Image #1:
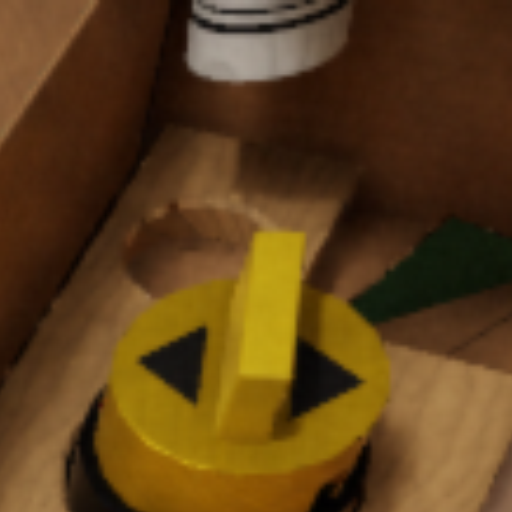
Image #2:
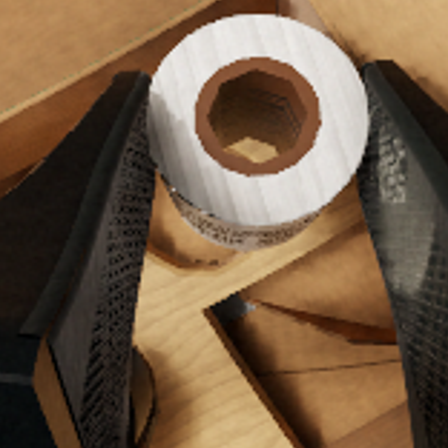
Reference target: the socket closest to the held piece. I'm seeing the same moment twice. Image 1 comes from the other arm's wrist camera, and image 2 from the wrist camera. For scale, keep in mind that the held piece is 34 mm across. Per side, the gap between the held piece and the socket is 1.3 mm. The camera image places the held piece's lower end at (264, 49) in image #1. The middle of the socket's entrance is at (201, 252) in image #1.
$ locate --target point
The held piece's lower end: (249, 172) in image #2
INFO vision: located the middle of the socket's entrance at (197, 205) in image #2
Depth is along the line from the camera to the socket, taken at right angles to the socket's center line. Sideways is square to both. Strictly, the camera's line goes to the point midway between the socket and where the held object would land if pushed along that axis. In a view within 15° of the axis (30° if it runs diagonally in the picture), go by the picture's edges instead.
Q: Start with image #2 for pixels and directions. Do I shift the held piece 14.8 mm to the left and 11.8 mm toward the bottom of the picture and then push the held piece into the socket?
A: Not yet. Swing the held piece's back end 3° to the left and 15° toward the bottom of the picture, pivoting on its leading end. Then make that move, and push it straight in.
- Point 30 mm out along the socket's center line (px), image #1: (232, 147)
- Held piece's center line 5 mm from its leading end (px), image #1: (268, 25)
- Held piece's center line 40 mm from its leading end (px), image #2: (256, 125)
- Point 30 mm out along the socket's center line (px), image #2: (184, 219)
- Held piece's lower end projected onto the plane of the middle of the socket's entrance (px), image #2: (253, 162)
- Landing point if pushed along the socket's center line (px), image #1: (219, 201)
